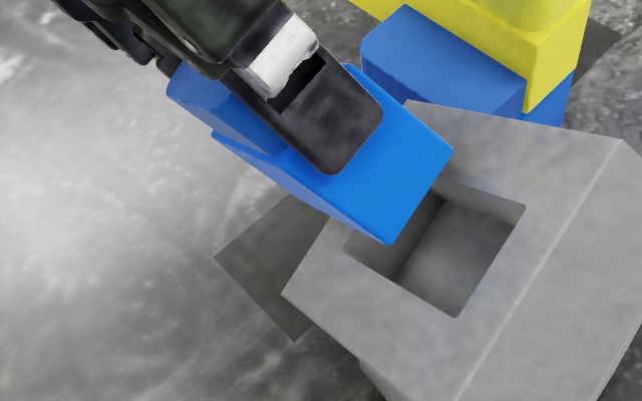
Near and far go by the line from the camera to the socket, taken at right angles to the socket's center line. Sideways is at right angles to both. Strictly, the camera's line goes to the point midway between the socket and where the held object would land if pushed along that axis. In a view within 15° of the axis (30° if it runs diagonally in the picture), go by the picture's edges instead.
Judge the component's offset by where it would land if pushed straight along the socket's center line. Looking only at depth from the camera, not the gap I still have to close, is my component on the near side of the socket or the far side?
It's on the far side.
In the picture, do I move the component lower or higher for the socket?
Move it lower in the picture.
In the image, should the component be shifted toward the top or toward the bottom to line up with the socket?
Toward the bottom
